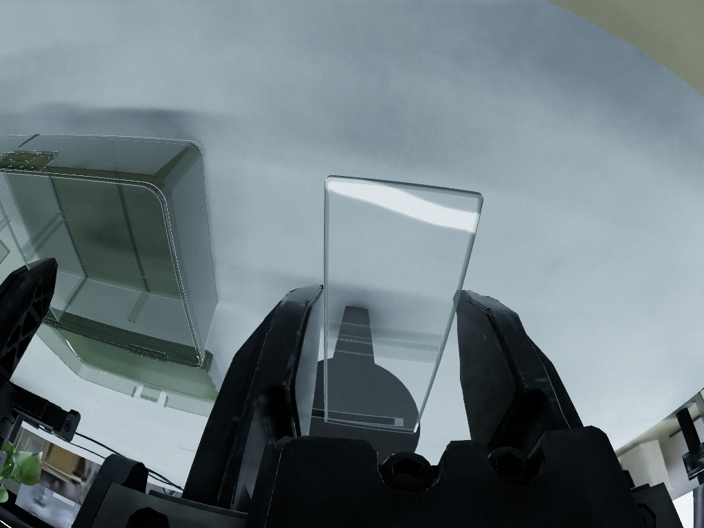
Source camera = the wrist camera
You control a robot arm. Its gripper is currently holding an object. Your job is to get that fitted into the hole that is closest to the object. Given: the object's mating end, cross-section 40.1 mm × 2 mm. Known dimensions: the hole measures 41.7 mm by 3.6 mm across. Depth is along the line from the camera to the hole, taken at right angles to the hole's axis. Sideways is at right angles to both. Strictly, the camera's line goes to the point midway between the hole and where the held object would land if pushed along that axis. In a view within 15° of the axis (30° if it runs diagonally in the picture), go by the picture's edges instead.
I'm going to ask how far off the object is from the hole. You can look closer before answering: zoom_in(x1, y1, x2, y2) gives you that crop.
zoom_in(300, 150, 650, 500)
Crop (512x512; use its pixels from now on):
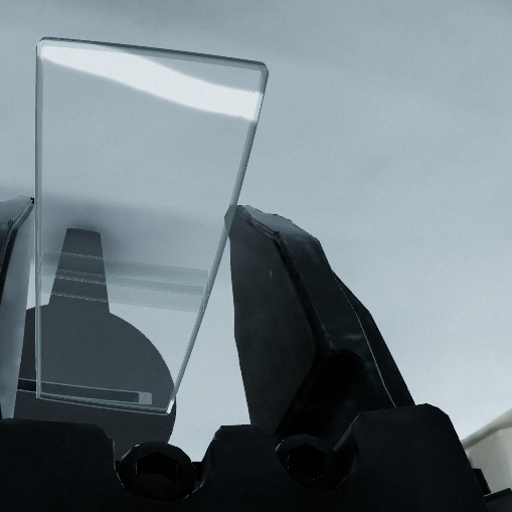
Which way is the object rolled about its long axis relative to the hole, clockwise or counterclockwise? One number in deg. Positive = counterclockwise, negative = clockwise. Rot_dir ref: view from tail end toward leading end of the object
-7
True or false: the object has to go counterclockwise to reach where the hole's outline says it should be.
True.
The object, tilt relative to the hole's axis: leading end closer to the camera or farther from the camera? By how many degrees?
Closer, 5°
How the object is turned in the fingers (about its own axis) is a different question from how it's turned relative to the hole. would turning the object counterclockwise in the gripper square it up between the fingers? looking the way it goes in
yes
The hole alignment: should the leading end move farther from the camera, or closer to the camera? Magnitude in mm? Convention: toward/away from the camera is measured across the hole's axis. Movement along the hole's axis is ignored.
Farther, 2.3 mm
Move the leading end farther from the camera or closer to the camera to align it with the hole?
Farther
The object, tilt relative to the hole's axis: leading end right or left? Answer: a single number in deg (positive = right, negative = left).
+11
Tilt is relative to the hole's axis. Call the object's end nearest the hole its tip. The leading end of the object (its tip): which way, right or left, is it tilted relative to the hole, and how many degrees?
Right, 11°
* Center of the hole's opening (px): (74, 391)
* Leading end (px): (102, 405)
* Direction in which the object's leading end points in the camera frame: [-0.05, 0.84, 0.54]
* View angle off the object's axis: 31°
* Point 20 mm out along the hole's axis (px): (86, 364)
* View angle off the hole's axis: 25°
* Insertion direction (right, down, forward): [-0.17, 0.73, 0.66]
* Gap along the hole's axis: 5.1 mm
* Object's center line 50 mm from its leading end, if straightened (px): (151, 325)
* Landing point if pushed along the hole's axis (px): (99, 411)
